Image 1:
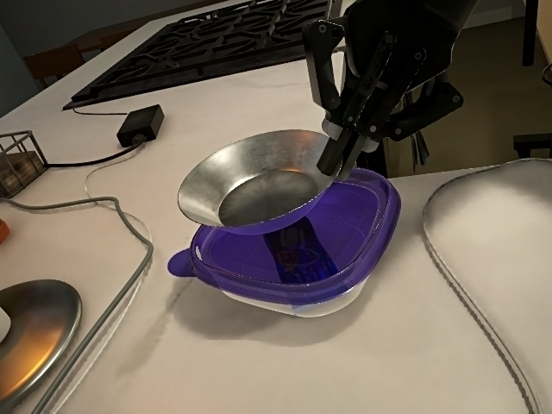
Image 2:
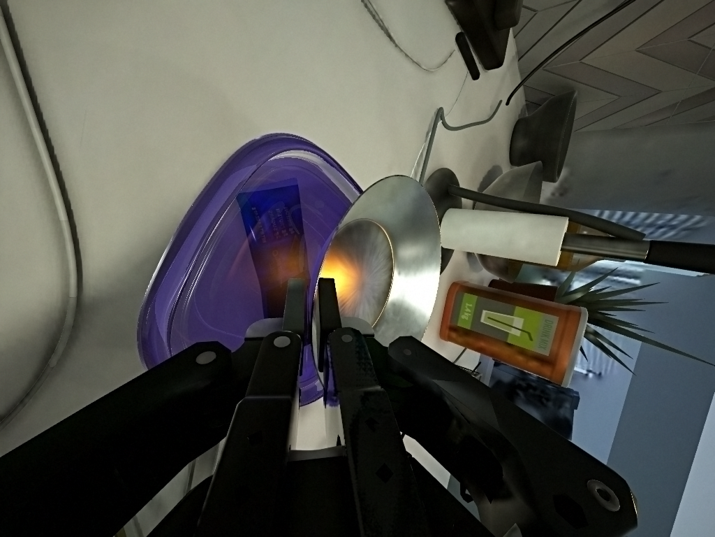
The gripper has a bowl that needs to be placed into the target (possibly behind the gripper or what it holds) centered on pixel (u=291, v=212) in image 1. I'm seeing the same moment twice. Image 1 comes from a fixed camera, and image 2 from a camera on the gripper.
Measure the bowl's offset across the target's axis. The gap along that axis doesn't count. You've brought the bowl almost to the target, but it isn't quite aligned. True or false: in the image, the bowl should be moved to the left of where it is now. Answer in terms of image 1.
False
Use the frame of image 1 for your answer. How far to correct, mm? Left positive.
-16.1 mm
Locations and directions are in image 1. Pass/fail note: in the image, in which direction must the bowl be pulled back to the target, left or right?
Right
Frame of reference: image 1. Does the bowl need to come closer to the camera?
No.
